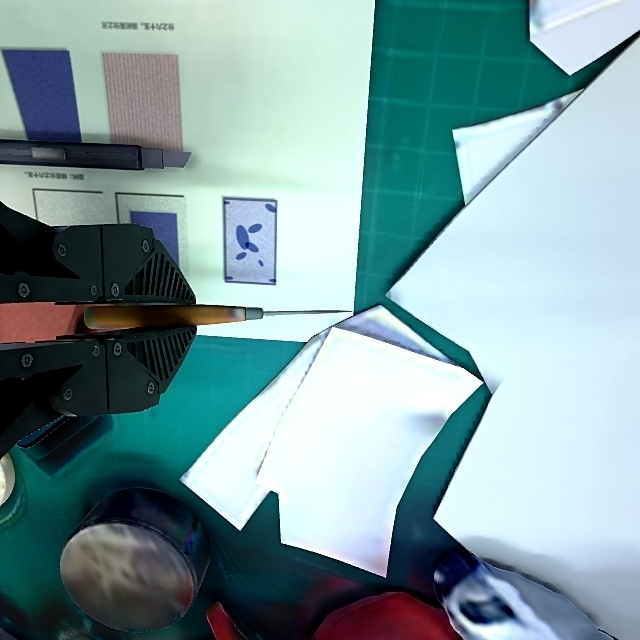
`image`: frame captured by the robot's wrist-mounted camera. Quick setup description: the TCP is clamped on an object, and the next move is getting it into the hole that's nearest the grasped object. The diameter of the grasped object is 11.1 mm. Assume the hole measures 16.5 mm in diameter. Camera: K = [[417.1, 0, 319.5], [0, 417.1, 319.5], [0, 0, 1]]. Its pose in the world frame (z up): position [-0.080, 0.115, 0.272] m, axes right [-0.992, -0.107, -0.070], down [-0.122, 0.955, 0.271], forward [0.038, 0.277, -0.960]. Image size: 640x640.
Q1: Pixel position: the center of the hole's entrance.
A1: (85, 331)
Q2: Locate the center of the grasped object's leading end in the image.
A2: (88, 317)
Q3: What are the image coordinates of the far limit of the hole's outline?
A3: (95, 331)
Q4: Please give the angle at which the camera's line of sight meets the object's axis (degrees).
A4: 64°
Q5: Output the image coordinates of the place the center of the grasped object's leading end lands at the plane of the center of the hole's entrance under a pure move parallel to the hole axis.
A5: (82, 317)
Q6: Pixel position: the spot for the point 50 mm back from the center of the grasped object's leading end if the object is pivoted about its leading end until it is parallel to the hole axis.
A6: (187, 322)
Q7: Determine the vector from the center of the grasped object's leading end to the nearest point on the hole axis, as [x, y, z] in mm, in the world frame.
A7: [-0.6, 7.8, -1.3]
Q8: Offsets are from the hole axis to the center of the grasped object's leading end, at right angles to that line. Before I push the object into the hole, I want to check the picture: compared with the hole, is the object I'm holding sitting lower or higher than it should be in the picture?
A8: higher
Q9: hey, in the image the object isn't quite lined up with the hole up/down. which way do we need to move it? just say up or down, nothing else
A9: down
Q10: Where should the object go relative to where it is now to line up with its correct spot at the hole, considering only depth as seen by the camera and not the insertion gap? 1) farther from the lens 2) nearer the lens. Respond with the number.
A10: 1
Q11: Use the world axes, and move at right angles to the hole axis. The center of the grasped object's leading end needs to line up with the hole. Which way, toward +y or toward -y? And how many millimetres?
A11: +y, 7.8 mm
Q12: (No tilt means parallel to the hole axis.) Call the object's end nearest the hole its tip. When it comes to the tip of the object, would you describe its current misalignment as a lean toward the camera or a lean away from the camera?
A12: Toward
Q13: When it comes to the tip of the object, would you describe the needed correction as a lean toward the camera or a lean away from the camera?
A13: Away
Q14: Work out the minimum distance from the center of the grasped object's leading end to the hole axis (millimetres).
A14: 7.9 mm
